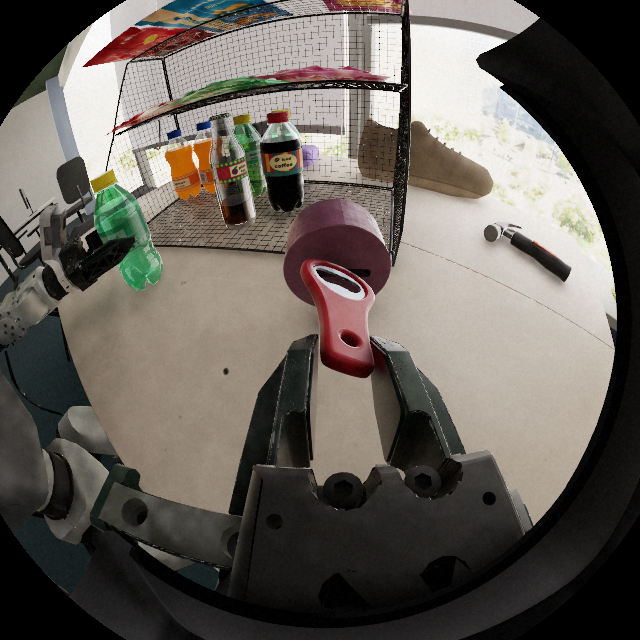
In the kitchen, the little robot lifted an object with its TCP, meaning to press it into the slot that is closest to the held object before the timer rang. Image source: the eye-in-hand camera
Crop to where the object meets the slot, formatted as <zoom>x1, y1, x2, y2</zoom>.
<zoom>130, 140, 440, 450</zoom>
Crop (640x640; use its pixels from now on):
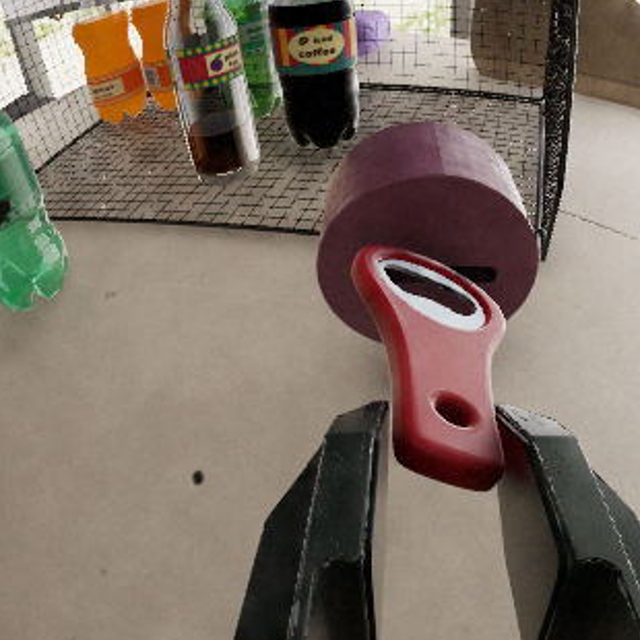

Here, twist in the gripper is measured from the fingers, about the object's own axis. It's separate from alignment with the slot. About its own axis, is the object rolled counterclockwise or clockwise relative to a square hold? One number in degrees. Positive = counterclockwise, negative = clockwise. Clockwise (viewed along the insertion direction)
-25

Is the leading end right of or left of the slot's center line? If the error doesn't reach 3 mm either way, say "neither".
neither

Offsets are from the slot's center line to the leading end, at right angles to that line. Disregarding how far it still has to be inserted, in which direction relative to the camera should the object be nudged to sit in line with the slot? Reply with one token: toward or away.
away

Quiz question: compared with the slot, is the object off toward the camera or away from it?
Toward it

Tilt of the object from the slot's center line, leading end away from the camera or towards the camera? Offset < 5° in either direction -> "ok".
Away

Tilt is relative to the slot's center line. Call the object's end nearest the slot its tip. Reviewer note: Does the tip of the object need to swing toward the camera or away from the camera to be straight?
The tip needs to swing 17° toward the camera.

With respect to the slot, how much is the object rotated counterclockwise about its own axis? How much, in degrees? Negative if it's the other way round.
-23

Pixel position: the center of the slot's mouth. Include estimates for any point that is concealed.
(428, 274)

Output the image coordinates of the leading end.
(426, 263)

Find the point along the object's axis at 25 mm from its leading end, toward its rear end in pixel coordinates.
(430, 295)

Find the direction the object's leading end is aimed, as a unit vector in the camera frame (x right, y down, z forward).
[0.01, -0.54, 0.84]

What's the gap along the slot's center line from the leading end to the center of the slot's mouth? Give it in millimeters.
8 mm

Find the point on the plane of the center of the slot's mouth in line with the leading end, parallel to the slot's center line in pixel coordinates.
(424, 249)
